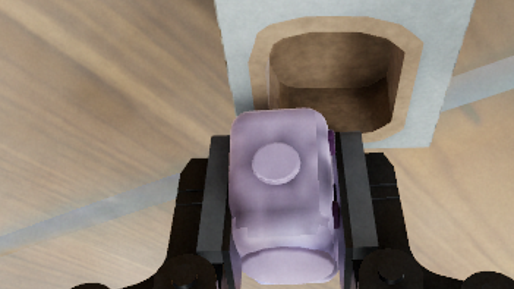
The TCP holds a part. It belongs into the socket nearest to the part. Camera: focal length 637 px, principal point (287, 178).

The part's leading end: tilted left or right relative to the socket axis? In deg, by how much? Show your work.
Leading end at (285, 140)
30 mm back along its center line: (286, 252)
If it were straight, that would be at (285, 253)
The difference has a component of 0.7 px right
At about 4.43 px/mm, that's 0.7 / 4.43 = 0.2 mm
Its tail end leans asin(0.2 / 30) = 0° that way
Answer: 0°
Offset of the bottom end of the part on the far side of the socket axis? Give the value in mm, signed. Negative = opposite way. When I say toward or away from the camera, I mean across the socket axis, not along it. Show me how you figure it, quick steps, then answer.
Leading end at (285, 140), socket at (332, 88)
Gap along the axis ≈ 4.0 mm
Pushed straight in, it lands at (285, 126)
Its miss has a component of 36.2 px away from the camera
Scale that way ≈ 2.37 px/mm
Offset = 36.2 / 2.37 = 15.3 mm
Answer: 15.3
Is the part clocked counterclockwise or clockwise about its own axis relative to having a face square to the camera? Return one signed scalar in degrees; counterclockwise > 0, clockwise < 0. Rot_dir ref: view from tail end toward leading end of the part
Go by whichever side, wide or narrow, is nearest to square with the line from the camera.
7
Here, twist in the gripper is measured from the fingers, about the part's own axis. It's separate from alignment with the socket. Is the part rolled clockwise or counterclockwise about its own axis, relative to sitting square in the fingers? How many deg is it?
Counterclockwise, 6°
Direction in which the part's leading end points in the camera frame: [-0.01, -0.87, 0.50]
